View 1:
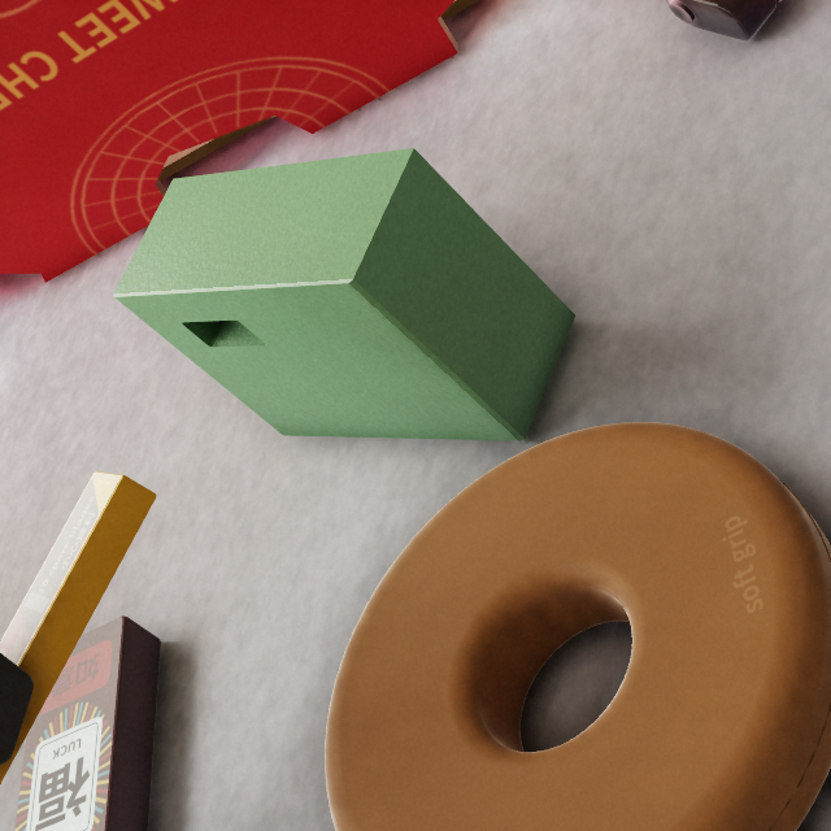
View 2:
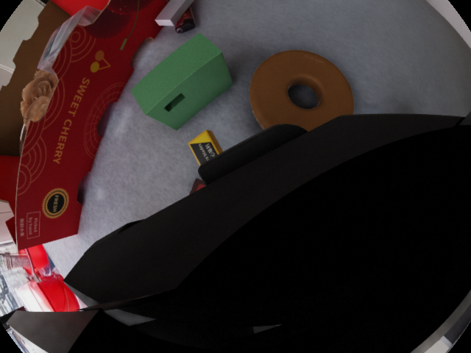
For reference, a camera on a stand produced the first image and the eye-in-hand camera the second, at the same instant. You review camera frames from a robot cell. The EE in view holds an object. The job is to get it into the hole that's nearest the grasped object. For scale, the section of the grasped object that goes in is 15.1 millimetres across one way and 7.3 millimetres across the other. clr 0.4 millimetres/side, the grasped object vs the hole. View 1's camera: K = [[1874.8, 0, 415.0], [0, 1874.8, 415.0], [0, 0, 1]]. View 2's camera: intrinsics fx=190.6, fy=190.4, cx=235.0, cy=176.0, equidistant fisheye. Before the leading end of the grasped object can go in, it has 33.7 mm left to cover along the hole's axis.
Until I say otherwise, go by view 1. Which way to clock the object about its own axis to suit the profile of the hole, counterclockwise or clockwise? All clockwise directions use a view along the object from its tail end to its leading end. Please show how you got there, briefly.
Across its leading end, its midline runs from (108, 471) to (143, 492)
Matched to the hole, that would run from (111, 472) to (140, 491)
So it's rolled about 14° counterclockwise
So: Clockwise
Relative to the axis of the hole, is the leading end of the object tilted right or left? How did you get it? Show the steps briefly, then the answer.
Leading end at (126, 482)
30 mm back along its center line: (40, 637)
If it were straight, that would be at (48, 638)
The difference has a component of 7.7 px left
At about 6.03 px/mm, that's 7.7 / 6.03 = 1.3 mm
Its tail end leans asin(1.3 / 30) = 2° that way, so its leading end points right
So: Right
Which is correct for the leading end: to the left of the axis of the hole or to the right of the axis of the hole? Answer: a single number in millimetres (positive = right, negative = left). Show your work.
Leading end at (126, 482), hole at (223, 333)
Gap along the axis ≈ 33.7 mm
Pushed straight in, it lands at (206, 319)
Its miss has a component of 21.2 px left
Scale that way ≈ 5.61 px/mm
Offset = 21.2 / 5.61 = 3.8 mm
So: -3.8
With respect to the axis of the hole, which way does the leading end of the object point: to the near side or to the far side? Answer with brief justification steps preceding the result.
If it were straight, the object would be seen about 74° from end-on
It's seen about 83° from end-on
Its tail end leans 83 - 74 = 9° to the far side, so its leading end points to the near side
So: Near side
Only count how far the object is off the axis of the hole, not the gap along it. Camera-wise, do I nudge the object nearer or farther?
farther
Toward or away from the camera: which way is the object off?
Toward the camera
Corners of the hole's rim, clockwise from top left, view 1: (180, 322), (237, 320), (267, 345), (209, 347)
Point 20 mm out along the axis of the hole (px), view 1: (176, 428)
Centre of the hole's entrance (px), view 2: (174, 102)
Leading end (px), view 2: (199, 136)
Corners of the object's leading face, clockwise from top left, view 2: (187, 143), (206, 129), (211, 130), (193, 143)
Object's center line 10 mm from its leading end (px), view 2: (207, 150)
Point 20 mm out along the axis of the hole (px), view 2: (189, 122)
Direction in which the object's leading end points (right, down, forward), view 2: [-0.48, -0.87, 0.01]
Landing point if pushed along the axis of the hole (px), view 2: (171, 99)
